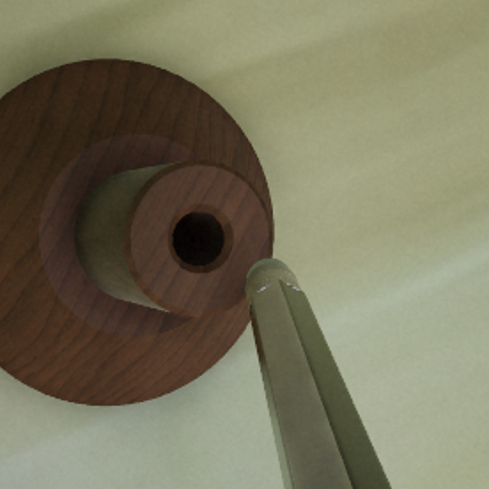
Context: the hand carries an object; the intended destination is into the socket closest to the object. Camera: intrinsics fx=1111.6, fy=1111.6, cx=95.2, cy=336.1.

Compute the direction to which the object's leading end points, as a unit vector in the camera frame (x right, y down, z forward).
[0.09, -0.25, 0.96]
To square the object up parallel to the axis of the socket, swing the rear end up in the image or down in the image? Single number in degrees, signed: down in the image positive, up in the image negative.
-10
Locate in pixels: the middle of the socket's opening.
(200, 239)
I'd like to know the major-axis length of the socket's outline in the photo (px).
62 px
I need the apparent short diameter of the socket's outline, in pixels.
59 px
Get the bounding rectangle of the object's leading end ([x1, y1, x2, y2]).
[245, 256, 291, 301]
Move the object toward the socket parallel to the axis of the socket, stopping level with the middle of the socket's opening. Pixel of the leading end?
(219, 272)
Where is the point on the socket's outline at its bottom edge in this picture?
(197, 270)
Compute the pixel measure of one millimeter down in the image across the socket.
6.1
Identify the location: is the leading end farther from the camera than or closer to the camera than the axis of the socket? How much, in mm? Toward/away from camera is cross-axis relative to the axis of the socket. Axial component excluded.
farther, 3.8 mm
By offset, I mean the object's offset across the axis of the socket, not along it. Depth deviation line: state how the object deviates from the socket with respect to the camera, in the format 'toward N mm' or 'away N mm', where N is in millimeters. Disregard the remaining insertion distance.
away 3.8 mm
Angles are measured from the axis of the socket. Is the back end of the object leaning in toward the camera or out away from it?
toward
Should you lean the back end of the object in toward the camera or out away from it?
away
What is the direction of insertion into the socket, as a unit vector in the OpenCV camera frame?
[-0.23, -0.10, 0.97]
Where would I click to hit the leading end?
(268, 278)
